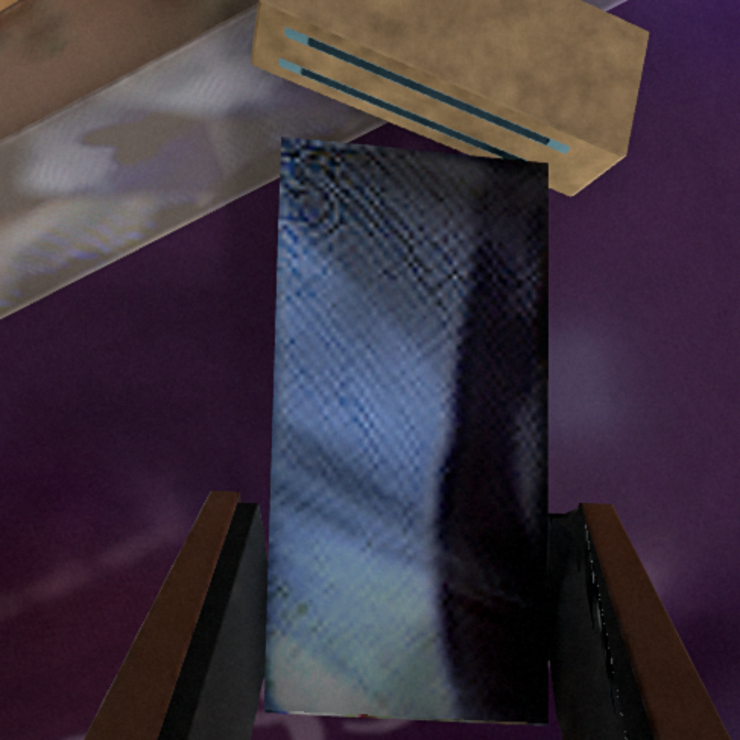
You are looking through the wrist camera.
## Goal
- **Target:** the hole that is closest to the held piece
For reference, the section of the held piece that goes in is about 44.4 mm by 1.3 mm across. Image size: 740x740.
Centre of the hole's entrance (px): (431, 93)
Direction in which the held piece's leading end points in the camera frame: [0.04, -0.99, 0.16]
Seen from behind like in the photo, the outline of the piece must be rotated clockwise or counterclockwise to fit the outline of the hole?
clockwise
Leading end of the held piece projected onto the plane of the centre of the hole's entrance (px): (433, 90)
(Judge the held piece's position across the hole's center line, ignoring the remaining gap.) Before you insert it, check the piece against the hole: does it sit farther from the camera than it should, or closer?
Closer
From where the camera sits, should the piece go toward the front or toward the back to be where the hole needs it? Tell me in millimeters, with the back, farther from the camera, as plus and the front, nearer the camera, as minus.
+0.6 mm
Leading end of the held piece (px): (416, 147)
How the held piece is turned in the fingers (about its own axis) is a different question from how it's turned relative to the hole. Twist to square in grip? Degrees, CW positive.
-10.9°
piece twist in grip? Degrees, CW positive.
+10.9°
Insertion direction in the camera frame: [0.28, -0.92, 0.27]
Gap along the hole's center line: 11.5 mm
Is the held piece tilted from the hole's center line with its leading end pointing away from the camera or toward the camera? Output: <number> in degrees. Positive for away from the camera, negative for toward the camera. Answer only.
-6.4
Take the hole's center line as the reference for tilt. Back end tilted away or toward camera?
away
